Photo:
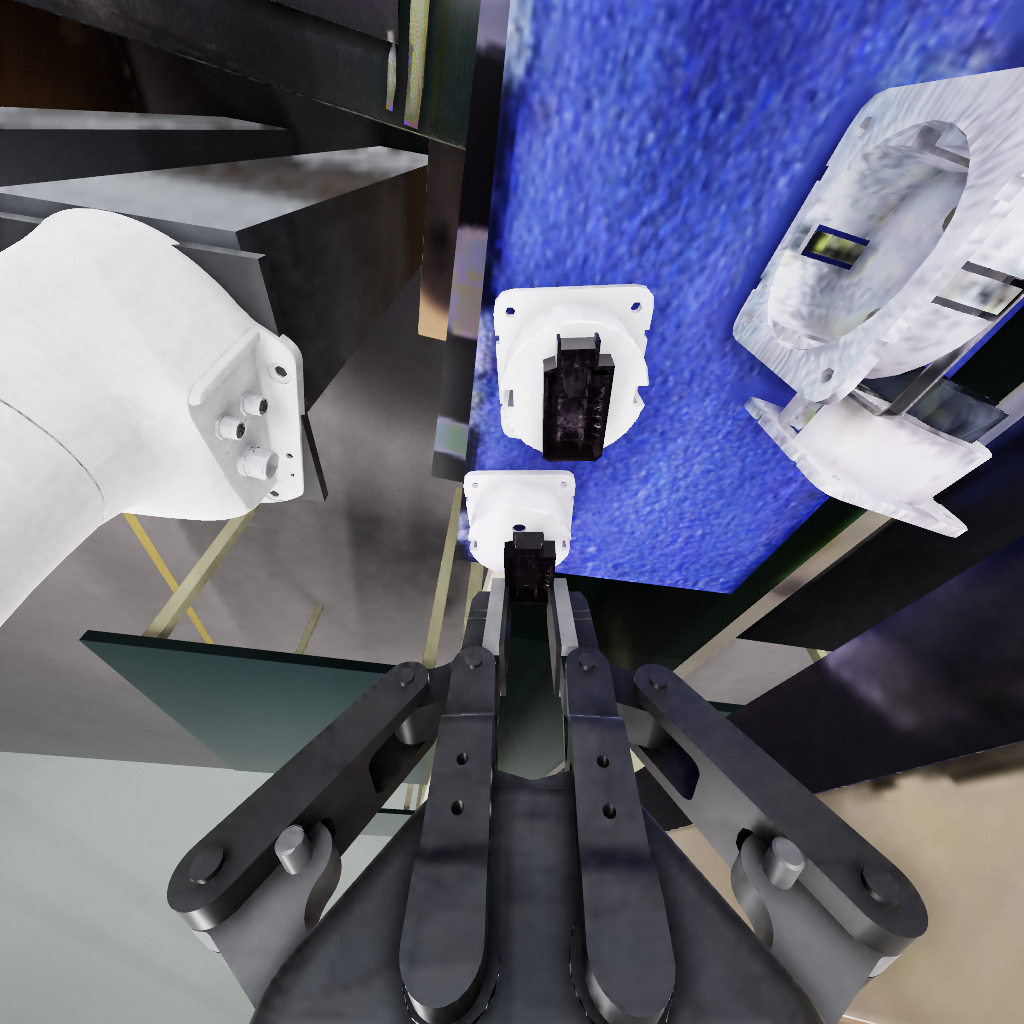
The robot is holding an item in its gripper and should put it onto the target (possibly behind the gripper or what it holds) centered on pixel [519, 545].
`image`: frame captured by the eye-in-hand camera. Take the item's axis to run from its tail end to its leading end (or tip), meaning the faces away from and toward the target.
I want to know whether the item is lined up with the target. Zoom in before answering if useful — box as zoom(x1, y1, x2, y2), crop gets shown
zoom(410, 460, 610, 660)
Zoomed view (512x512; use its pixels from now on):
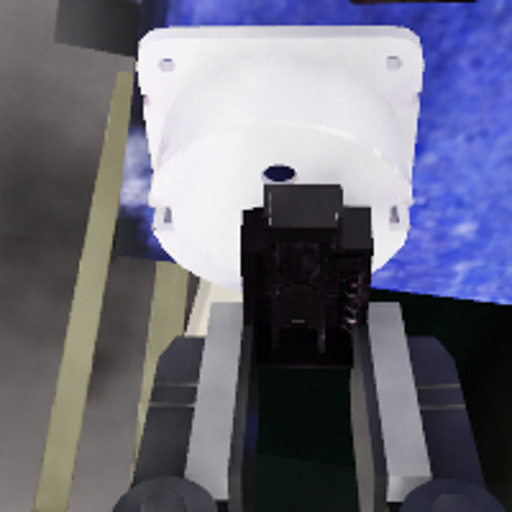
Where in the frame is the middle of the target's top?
[280, 218]
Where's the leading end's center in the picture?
[305, 261]
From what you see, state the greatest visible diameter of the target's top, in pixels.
262
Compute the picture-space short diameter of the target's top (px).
174
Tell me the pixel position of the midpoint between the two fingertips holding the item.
[305, 379]
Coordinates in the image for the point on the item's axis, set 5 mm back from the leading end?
[305, 290]
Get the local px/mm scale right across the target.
6.4
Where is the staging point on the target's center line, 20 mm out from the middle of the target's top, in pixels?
[278, 326]
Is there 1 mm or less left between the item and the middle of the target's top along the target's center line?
No
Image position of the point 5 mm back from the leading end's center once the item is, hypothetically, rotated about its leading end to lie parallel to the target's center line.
[305, 289]
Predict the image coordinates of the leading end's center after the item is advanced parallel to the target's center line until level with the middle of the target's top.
[304, 198]
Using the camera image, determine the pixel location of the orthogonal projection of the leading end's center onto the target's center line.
[279, 281]
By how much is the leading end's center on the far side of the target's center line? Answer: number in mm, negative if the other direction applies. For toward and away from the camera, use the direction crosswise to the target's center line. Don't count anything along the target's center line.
-5
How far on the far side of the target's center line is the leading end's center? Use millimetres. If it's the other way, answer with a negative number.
-5
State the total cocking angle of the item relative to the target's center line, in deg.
1
